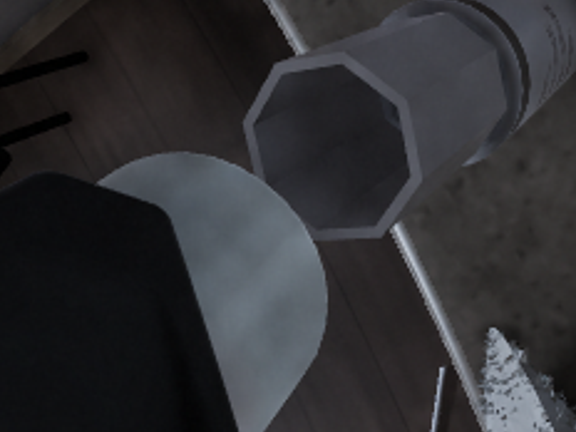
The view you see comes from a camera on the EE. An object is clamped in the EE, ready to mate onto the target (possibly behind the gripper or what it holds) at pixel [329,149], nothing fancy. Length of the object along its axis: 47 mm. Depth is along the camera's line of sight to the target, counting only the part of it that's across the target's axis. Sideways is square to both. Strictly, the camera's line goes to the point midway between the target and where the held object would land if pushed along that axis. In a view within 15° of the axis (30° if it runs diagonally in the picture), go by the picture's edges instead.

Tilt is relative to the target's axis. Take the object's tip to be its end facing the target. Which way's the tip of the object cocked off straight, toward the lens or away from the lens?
Away
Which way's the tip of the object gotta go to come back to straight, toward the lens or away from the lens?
Toward
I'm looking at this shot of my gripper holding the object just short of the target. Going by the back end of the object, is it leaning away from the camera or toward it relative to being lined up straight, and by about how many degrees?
Toward the camera, 3°
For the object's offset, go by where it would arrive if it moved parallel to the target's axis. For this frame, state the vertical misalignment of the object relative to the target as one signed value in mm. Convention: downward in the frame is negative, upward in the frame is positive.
-4.7 mm
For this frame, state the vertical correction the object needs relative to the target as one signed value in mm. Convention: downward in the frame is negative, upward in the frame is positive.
+4.7 mm
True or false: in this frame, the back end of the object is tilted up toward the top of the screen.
False
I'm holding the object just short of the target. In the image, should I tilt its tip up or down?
Down
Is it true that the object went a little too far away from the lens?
Yes
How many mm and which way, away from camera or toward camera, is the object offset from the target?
9.2 mm away from the camera.
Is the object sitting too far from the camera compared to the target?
Yes
